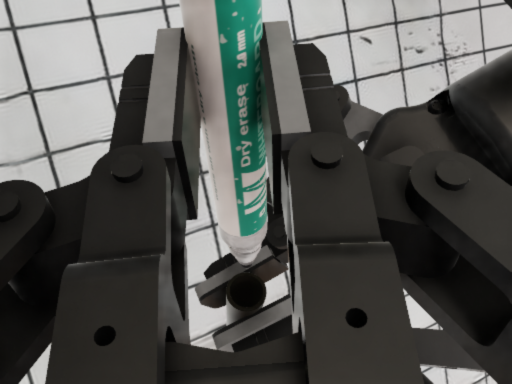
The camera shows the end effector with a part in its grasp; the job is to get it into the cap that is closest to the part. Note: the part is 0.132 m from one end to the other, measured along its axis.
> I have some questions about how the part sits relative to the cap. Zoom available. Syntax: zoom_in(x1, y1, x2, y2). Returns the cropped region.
zoom_in(190, 210, 320, 340)
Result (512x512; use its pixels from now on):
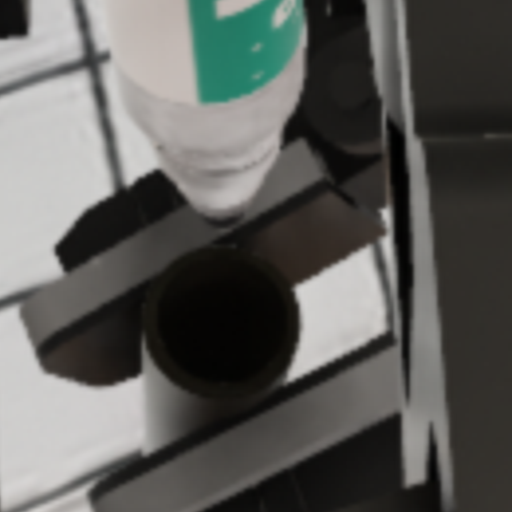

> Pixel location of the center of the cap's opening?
[222, 318]

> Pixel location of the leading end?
[224, 224]

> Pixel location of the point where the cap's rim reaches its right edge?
[287, 328]

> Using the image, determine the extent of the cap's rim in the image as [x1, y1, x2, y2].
[157, 257, 287, 381]

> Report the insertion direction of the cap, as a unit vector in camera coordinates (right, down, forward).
[-0.07, 0.51, 0.86]

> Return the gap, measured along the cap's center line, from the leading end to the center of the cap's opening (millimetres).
14 mm

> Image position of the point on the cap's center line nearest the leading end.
[230, 267]

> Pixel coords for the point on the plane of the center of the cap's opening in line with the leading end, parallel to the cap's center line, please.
[217, 277]

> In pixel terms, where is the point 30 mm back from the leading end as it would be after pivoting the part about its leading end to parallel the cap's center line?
[244, 83]

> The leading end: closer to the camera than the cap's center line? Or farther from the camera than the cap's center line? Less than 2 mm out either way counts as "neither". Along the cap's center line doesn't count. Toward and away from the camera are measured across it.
farther

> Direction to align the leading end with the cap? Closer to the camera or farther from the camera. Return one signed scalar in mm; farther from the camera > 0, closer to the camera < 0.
-4

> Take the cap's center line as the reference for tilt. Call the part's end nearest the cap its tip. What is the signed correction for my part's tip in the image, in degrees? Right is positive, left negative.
-6.2°

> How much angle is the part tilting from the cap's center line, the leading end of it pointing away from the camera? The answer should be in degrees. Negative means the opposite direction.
-2.9
